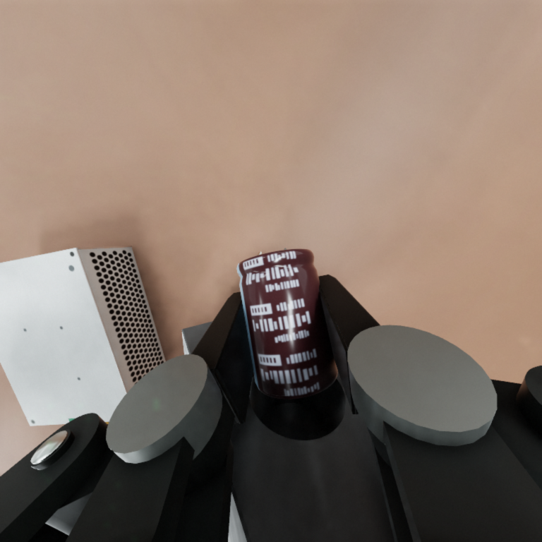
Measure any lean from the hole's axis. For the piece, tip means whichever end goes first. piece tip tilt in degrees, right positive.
12
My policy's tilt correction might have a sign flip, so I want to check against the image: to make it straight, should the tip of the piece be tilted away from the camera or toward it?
The tip should be tilted away from the camera.
